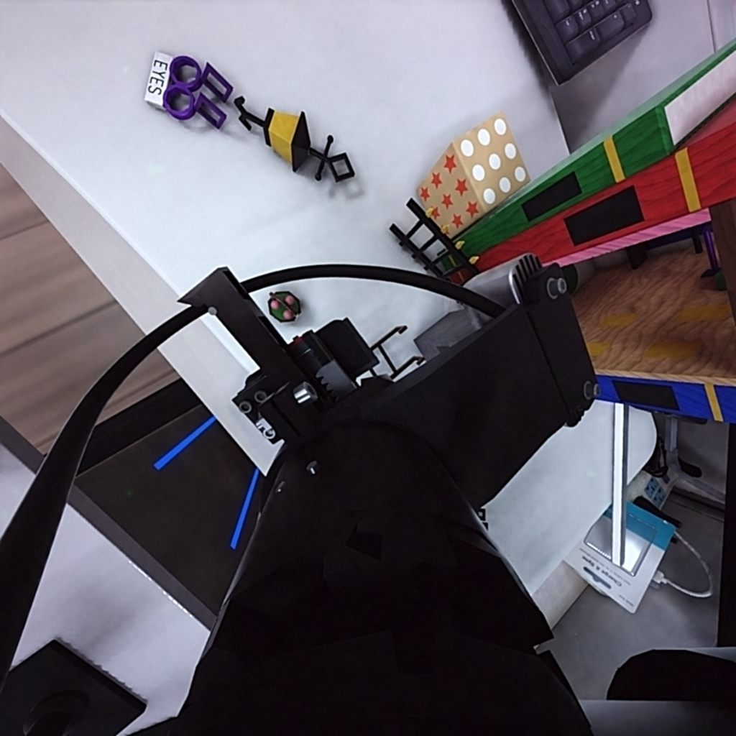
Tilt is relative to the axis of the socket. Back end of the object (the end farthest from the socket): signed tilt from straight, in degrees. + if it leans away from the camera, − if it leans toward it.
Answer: -4°
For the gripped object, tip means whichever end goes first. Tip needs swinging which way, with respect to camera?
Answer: Toward the camera.
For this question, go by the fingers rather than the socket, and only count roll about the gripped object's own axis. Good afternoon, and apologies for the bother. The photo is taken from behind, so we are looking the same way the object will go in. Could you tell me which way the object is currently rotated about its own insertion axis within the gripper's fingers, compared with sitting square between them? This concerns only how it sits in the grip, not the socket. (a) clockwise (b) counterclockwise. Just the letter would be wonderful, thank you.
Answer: a
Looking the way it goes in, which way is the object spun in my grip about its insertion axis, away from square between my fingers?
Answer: Clockwise
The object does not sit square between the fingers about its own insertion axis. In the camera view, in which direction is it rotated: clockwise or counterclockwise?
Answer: Clockwise
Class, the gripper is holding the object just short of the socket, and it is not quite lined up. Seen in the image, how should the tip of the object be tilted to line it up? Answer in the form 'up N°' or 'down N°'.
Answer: down 2°
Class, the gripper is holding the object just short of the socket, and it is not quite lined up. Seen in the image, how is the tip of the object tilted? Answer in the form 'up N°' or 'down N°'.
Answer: up 2°
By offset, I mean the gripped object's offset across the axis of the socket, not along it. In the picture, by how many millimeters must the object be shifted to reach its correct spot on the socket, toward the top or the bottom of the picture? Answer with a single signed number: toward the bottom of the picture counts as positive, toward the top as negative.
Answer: +35.3 mm
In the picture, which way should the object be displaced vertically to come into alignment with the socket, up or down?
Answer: Down
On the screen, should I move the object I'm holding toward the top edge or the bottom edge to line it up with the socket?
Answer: bottom
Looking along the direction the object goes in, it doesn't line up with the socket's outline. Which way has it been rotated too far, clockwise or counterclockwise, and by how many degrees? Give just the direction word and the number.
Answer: clockwise 5
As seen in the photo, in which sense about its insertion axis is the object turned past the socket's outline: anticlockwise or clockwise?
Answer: clockwise
